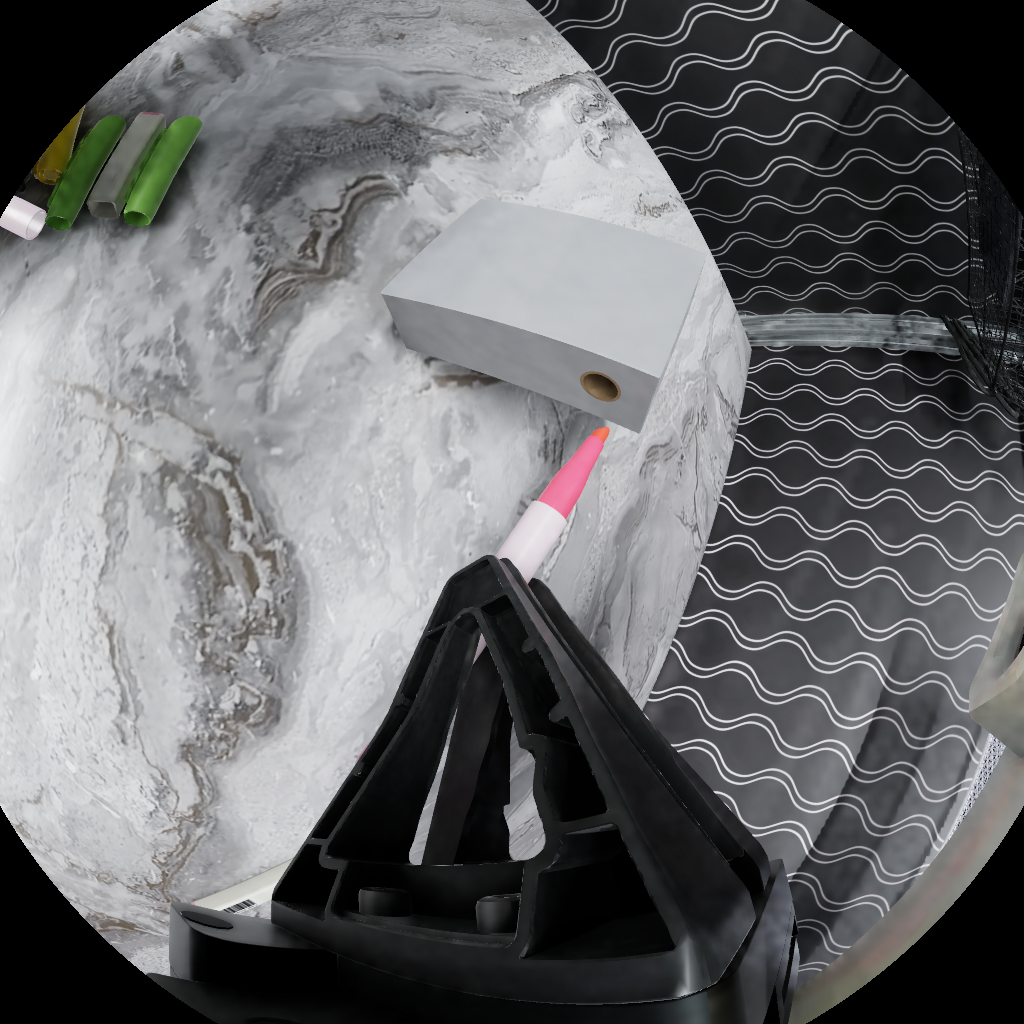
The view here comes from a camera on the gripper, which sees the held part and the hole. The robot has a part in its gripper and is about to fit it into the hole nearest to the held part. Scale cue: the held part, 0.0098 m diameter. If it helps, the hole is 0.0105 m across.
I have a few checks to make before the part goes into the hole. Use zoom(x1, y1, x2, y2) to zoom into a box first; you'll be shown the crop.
zoom(490, 350, 720, 580)
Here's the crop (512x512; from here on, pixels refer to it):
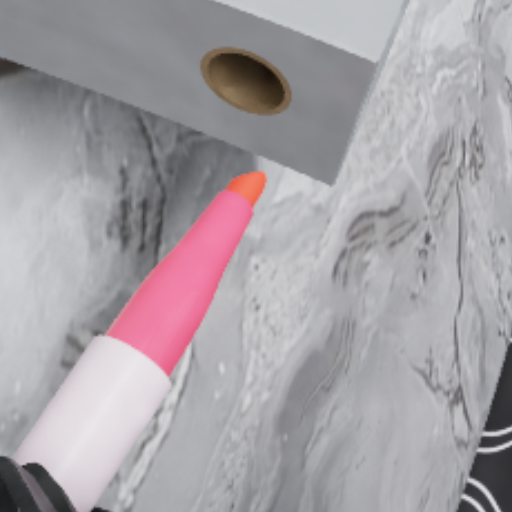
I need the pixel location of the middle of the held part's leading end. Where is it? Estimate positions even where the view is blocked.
(255, 172)
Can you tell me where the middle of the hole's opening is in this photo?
(245, 82)
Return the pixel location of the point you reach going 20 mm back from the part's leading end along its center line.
(167, 307)
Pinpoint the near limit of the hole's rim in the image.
(255, 59)
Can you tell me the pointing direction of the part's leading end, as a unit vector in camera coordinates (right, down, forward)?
[0.55, -0.80, 0.22]
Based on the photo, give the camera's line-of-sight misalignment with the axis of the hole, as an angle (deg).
54
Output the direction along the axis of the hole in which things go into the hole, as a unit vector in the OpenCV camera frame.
[0.46, -0.85, 0.25]
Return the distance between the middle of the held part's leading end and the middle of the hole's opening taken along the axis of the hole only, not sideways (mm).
13.1
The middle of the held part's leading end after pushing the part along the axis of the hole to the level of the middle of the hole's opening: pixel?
(293, 91)
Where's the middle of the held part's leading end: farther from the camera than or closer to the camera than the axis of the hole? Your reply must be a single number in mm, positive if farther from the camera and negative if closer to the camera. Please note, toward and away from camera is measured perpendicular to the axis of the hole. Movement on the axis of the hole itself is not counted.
-2.9
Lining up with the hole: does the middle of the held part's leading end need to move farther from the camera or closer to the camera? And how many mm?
2.9 mm farther
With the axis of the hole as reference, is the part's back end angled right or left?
Left
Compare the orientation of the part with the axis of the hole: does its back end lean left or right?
Left
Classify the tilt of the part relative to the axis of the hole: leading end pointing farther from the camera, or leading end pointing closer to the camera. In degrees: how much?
1° closer
